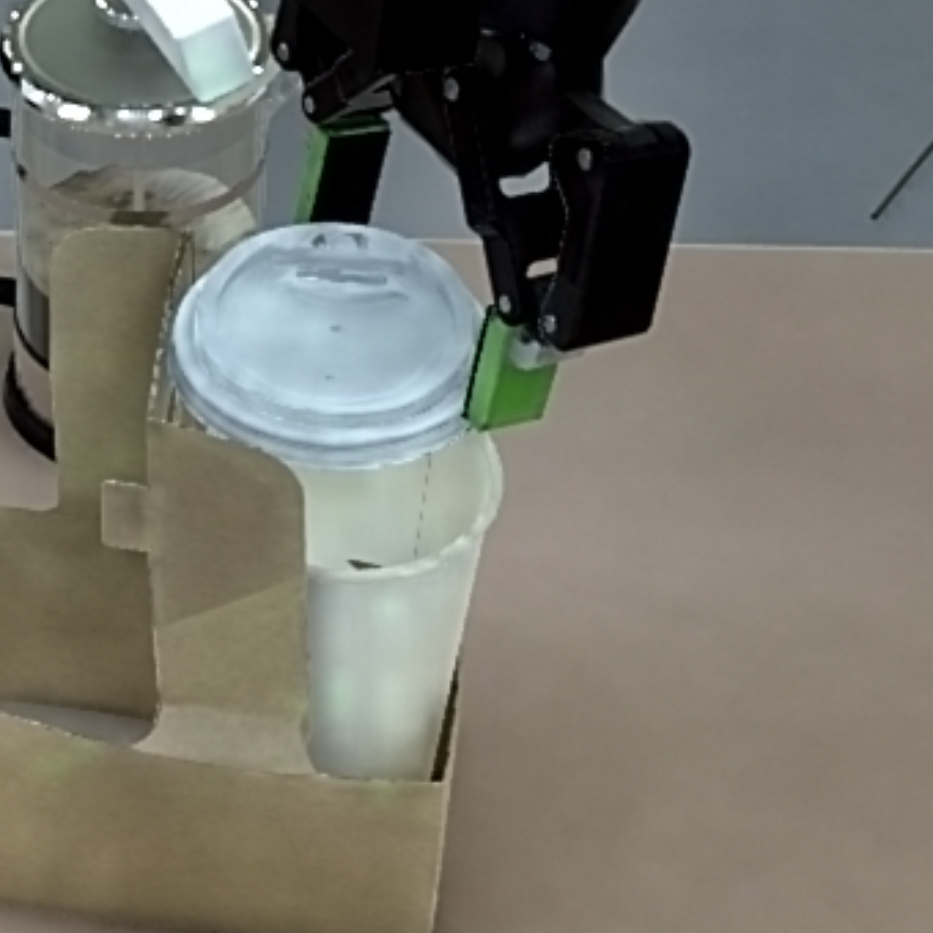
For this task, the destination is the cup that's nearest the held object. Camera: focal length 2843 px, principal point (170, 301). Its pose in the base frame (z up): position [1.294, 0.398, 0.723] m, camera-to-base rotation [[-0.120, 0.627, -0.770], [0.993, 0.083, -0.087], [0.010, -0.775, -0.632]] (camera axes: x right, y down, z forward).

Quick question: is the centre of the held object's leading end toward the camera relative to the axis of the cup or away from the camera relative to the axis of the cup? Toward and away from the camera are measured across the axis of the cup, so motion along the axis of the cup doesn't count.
toward

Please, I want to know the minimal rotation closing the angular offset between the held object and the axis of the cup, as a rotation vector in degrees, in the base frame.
[1, 0, 0]

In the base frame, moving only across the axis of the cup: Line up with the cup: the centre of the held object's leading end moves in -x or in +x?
-x

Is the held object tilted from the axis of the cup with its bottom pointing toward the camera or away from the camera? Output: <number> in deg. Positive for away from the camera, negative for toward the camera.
0

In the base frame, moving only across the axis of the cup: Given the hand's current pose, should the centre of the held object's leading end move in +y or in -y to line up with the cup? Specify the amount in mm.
+y, 6.2 mm
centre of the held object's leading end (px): (332, 357)
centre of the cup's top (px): (348, 466)
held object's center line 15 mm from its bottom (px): (335, 316)
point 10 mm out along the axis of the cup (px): (350, 440)
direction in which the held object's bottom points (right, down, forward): [-0.02, 0.77, 0.64]
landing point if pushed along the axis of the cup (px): (325, 474)
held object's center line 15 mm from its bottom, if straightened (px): (335, 315)
